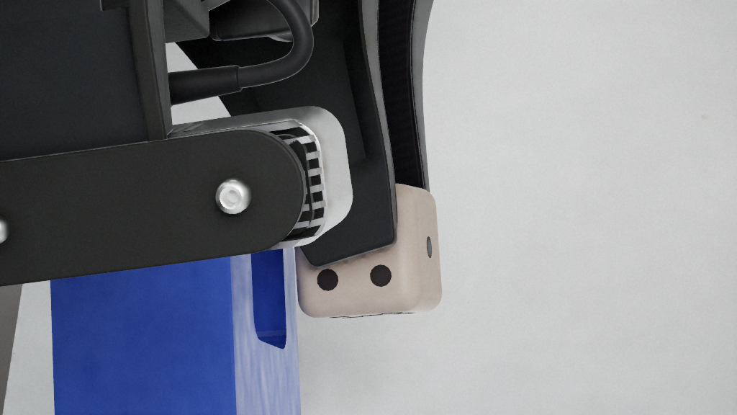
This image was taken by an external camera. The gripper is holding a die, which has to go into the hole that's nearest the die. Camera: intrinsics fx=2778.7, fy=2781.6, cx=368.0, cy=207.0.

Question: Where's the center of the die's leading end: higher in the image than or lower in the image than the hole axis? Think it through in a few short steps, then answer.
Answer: Leading end at [306, 257], hole at [268, 271]
Gap along the axis ≈ 10.0 mm
Pushed straight in, it lands at [266, 260]
Its miss has a component of 11.8 px up in the image
Scale that way ≈ 4.16 px/mm
Offset = 11.8 / 4.16 = 2.8 mm
Answer: Higher

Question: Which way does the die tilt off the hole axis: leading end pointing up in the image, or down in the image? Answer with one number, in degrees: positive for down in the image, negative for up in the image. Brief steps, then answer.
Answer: Leading end at [306, 257]
30 mm back along its center line: [428, 247]
If it were straight, that would be at [430, 247]
The difference has a component of 0.7 px up in the image
At about 4.22 px/mm, that's 0.7 / 4.22 = 0.2 mm
Its rear end leans asin(0.2 / 30) = 0° that way
Answer: 0

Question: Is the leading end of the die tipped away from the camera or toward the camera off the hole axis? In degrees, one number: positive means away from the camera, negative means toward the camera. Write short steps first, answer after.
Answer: Leading end at [306, 257]
30 mm back along its center line: [428, 247]
If it were straight, that would be at [430, 247]
The difference has a component of 1.2 px toward the camera
At about 0.67 px/mm, that's 1.2 / 0.67 = 1.8 mm
Its rear end leans asin(1.8 / 30) = 3° that way, so its leading end points away from the camera
Answer: +3

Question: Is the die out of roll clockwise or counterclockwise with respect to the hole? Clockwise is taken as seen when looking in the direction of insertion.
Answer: Counterclockwise

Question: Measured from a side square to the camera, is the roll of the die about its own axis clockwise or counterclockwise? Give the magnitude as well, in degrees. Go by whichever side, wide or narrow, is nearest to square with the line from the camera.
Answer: 3° clockwise

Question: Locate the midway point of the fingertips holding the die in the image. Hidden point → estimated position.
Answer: [375, 246]

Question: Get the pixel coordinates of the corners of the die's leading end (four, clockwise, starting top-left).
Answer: [287, 197], [317, 202], [325, 314], [295, 314]

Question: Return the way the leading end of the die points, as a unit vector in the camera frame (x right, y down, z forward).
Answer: [-0.97, 0.08, 0.24]

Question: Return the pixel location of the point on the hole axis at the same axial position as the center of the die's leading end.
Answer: [308, 268]
